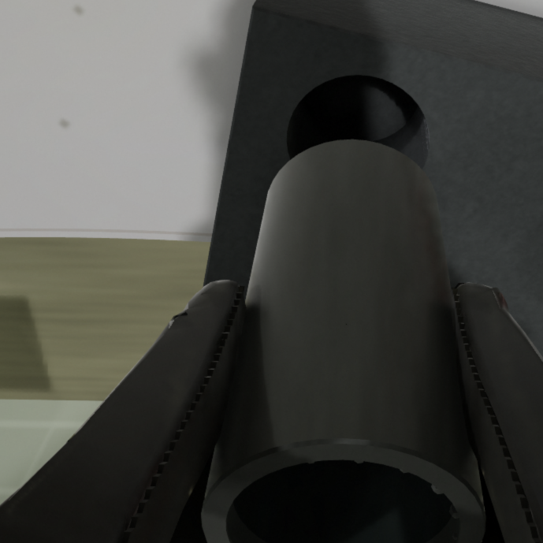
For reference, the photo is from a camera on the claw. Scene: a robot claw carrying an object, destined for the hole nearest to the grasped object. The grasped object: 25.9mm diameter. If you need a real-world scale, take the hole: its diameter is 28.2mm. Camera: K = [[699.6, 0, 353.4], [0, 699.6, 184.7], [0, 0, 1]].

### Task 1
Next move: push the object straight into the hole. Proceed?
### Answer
No. Tilt the object's tail end 4° closer to the camera, pivoting on its leading end. Shift the object 4.7 mm farther from the camera. Then guide it straight in.
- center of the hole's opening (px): (358, 143)
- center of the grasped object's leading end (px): (351, 212)
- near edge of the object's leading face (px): (356, 137)
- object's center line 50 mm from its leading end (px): (343, 531)
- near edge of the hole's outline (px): (362, 75)
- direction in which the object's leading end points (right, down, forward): [0.01, -0.55, 0.84]
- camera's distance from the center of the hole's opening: 13.8 cm
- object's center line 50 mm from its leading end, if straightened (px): (332, 505)
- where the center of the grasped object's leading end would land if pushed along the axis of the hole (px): (358, 121)
